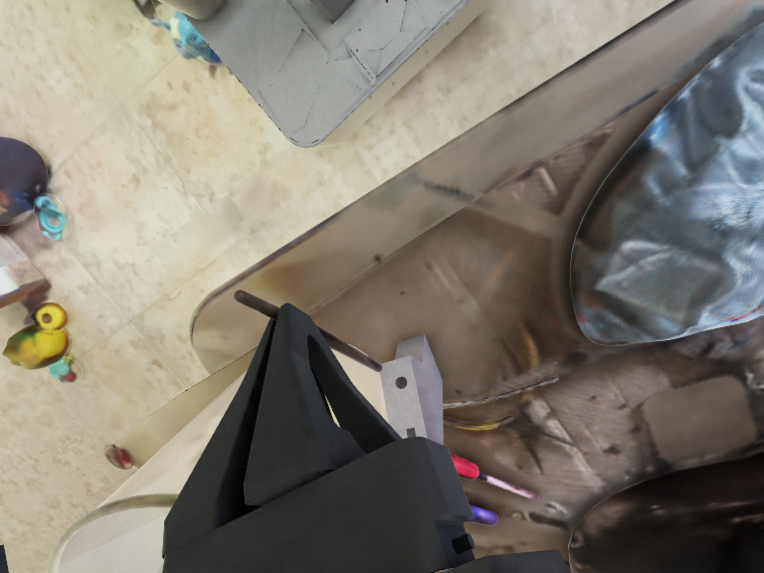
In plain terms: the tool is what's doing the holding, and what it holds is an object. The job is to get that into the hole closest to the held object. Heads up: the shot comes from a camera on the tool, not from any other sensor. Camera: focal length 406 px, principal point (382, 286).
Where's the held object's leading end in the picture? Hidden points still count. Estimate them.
(380, 368)
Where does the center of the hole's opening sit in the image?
(401, 382)
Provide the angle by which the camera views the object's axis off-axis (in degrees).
32°
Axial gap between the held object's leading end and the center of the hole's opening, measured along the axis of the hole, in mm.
16.1 mm
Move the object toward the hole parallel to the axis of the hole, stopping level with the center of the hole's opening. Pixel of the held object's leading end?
(391, 374)
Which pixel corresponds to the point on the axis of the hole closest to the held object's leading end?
(390, 377)
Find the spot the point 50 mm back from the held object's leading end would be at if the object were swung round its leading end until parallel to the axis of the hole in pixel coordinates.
(332, 346)
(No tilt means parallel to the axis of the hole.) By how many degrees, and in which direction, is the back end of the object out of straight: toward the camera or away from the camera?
6°, away from the camera
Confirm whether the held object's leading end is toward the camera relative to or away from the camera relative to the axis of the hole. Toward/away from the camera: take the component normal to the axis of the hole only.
away
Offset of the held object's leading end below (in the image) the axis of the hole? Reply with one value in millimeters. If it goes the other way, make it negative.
-2.0
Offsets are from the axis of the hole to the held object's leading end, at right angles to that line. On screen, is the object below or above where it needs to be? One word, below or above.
above
